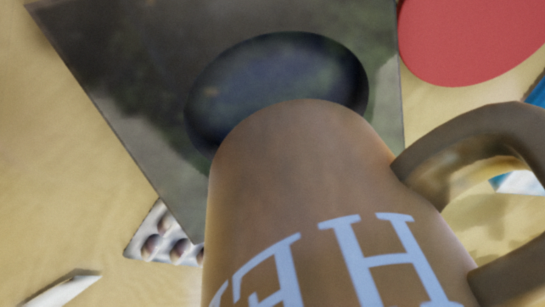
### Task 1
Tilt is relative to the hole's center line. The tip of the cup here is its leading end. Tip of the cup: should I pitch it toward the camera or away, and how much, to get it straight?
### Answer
Toward, 11.0°

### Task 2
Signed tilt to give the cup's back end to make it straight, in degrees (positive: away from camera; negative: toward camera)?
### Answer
+11.0°

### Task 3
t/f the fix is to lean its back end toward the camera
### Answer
false

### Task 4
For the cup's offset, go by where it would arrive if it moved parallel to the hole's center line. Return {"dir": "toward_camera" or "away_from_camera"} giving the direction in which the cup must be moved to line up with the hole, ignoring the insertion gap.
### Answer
{"dir": "toward_camera"}
